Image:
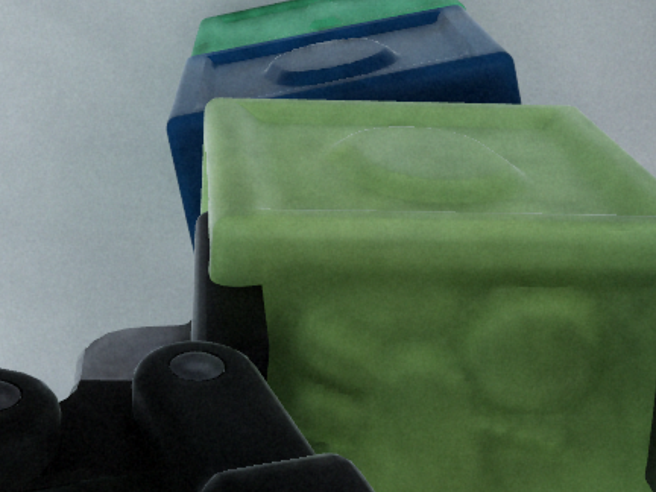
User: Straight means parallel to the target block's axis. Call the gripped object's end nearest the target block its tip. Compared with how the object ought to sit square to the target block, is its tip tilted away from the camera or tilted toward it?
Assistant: Toward it
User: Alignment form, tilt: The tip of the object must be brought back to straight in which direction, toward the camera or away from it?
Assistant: The tip must be brought back 3° away from the camera.
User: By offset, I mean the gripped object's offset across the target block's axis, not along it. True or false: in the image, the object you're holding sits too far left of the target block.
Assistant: False
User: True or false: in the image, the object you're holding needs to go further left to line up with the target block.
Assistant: True
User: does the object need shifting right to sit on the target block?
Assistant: no
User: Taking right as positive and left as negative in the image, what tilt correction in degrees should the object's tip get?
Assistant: 3°
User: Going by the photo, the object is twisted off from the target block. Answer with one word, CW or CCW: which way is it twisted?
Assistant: CW
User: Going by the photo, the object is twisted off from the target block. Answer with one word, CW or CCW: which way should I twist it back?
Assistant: CCW
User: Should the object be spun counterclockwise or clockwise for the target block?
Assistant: Counterclockwise
